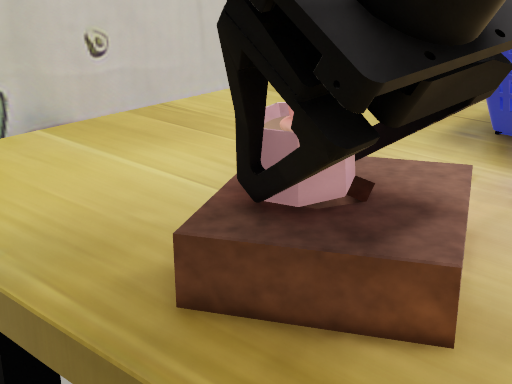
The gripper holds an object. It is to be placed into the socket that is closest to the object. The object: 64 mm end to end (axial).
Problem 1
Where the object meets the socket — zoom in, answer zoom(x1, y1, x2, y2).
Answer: zoom(190, 0, 470, 280)
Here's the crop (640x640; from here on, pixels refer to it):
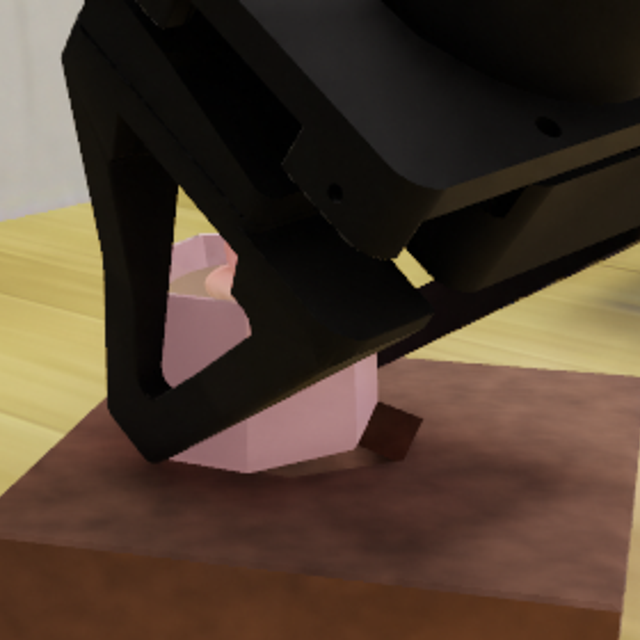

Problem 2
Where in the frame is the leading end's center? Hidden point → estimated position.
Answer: (250, 420)

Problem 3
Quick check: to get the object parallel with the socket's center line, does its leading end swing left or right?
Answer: Left

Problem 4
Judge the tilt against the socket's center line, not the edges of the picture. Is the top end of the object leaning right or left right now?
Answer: Left

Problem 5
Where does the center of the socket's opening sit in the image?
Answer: (287, 426)

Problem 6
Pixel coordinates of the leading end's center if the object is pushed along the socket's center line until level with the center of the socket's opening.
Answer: (250, 433)

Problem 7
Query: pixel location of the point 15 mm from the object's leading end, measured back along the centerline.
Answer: (247, 346)

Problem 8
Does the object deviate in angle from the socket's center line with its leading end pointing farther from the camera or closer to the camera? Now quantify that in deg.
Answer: Farther, 4°

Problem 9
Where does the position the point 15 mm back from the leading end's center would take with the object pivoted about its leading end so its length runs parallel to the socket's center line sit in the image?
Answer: (251, 344)

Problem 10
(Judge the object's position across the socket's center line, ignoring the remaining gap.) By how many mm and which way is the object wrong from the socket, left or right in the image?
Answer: 6.9 mm left

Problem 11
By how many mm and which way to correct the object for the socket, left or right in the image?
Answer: 6.9 mm right

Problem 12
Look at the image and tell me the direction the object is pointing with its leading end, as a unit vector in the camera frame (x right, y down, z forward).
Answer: [0.06, 0.92, 0.39]
